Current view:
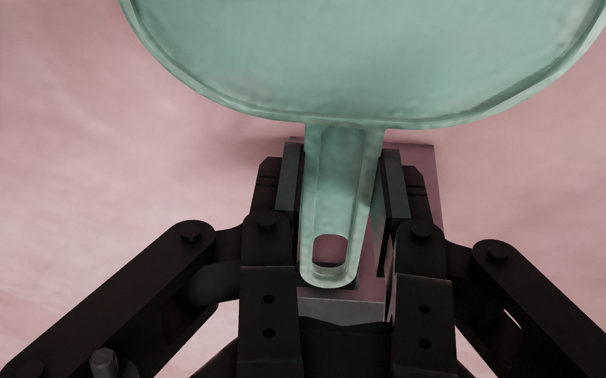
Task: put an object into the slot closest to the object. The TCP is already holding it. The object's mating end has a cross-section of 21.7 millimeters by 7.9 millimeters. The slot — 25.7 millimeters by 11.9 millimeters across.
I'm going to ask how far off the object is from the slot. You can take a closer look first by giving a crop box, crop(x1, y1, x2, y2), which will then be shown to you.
crop(210, 120, 450, 360)
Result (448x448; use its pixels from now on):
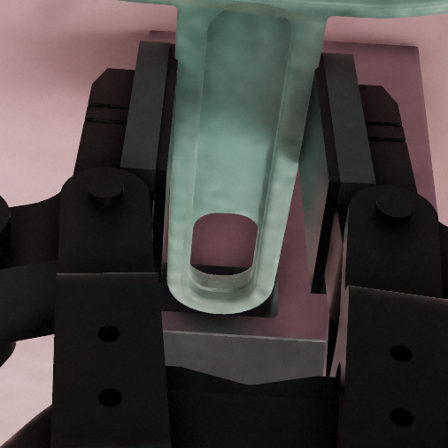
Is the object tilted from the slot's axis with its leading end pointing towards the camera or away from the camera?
towards
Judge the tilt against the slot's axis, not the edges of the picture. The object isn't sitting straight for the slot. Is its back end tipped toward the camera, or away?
Away
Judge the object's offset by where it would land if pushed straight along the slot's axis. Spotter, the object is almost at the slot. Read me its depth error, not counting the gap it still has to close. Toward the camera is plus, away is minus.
+4.7 mm
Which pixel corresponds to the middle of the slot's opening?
[217, 289]
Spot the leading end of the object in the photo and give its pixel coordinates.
[217, 300]
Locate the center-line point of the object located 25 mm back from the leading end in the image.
[226, 221]
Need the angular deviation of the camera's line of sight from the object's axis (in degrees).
37
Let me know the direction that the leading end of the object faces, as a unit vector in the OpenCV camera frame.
[-0.04, 0.72, 0.70]
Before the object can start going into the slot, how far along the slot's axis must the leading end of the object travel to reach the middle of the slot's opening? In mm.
3.4 mm
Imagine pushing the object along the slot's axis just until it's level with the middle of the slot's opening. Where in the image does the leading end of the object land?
[215, 309]
